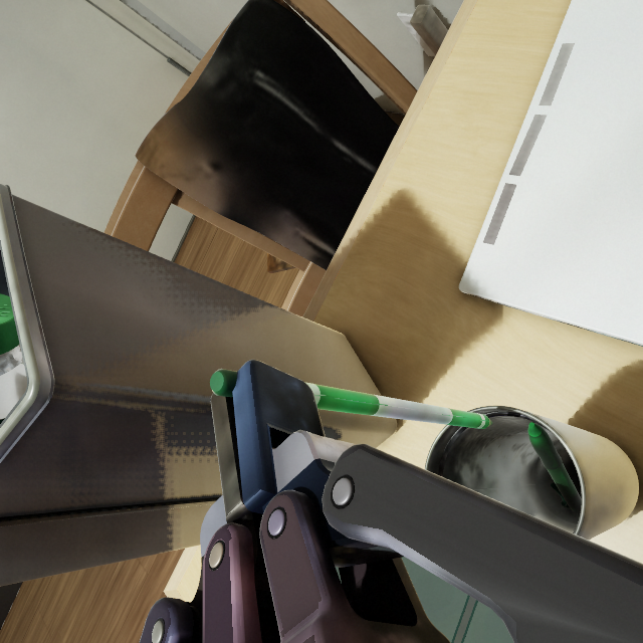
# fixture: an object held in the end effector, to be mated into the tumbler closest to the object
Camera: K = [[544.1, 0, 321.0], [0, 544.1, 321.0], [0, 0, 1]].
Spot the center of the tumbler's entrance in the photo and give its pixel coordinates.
(497, 486)
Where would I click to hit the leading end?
(490, 422)
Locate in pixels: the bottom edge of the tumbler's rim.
(497, 569)
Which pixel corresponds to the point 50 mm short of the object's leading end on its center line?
(450, 416)
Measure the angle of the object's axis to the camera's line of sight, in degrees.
20°
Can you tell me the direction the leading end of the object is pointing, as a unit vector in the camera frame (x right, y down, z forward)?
[0.59, 0.20, 0.78]
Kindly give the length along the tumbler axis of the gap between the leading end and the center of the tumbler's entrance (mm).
0 mm
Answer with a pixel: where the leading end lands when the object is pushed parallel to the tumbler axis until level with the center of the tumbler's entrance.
(491, 422)
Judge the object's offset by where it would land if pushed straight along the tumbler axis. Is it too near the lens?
No
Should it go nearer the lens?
Yes
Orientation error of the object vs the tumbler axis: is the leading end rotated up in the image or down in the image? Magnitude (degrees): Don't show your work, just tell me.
Up, 1°
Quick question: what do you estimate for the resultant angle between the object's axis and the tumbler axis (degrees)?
1°
